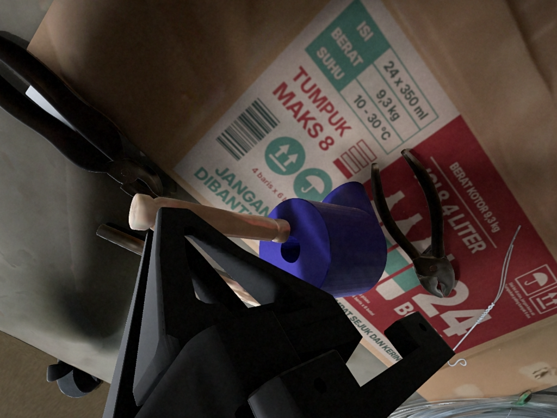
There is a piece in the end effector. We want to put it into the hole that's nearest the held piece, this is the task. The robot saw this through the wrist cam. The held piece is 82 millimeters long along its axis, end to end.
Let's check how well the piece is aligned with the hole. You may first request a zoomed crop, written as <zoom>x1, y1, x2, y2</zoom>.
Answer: <zoom>170, 150, 330, 310</zoom>
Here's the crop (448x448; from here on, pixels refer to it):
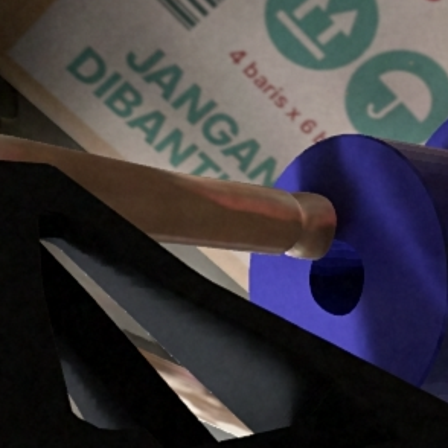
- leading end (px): (315, 226)
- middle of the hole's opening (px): (335, 277)
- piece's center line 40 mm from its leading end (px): (143, 203)
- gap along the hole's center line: 2.2 mm
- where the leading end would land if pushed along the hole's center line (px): (323, 227)
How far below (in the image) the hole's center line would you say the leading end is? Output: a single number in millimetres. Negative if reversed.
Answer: -10.3
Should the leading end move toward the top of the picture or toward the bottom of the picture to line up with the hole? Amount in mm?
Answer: down, 10.3 mm
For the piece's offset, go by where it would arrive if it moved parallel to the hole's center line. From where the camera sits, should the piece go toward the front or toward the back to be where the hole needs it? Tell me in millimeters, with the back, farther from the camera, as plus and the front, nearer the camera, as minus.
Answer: -4.6 mm
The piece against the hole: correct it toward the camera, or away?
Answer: toward the camera
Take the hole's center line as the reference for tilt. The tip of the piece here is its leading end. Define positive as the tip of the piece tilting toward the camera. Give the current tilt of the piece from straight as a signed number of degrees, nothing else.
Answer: 4
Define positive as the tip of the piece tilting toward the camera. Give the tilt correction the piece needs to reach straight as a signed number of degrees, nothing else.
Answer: -4
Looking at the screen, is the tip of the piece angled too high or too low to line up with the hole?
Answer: Too low
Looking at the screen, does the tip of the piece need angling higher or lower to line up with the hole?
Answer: Higher
